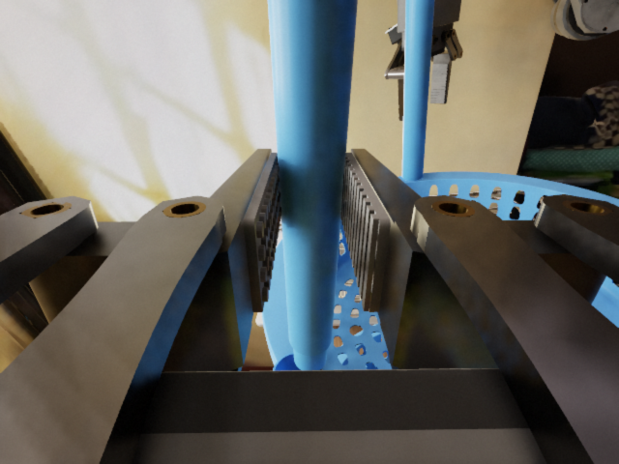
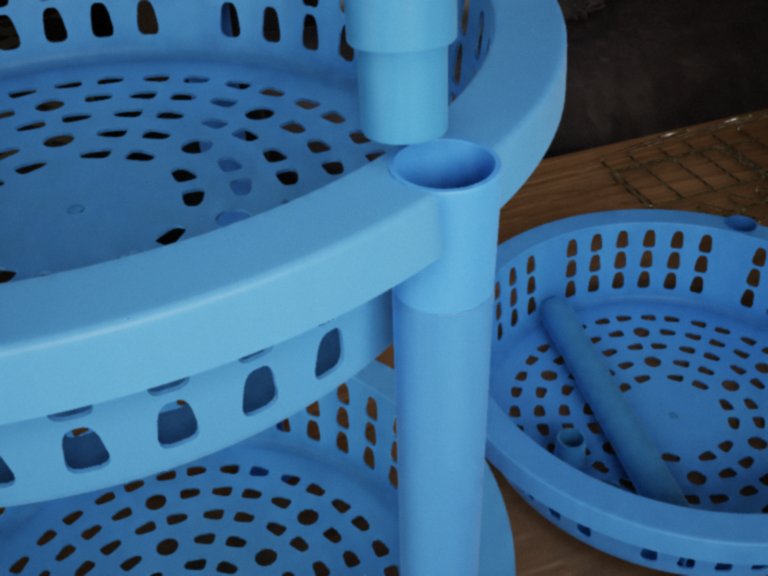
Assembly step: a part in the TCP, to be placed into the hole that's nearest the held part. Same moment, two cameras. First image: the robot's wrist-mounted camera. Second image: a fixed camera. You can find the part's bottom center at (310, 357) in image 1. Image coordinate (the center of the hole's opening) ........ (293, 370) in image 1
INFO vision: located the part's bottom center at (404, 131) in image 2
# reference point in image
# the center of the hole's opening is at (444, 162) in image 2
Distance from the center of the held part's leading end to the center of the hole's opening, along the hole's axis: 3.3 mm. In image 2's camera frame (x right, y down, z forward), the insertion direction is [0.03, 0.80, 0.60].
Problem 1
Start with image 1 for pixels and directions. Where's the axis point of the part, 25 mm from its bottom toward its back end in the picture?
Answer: (310, 328)
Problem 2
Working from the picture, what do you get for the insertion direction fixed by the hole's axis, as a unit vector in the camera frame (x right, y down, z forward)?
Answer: [0.14, 0.82, 0.55]
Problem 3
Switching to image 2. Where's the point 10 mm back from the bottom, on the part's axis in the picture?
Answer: (403, 81)
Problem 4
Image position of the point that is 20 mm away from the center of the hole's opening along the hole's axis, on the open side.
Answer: (445, 66)
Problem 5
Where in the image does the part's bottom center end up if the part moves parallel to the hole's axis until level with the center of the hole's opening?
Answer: (405, 145)
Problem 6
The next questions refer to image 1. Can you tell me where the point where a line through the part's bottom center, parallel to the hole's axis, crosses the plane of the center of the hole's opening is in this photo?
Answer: (311, 361)
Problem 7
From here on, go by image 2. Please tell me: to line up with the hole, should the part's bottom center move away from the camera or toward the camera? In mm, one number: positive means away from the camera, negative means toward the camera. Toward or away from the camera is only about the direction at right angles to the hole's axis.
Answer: -7.0
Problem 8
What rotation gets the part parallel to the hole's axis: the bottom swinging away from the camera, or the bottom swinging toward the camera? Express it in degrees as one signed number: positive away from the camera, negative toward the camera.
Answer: 8.4
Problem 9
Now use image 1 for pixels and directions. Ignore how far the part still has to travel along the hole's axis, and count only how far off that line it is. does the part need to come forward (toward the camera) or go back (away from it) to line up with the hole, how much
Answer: forward, 1.9 mm
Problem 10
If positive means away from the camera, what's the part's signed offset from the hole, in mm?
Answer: +1.9 mm
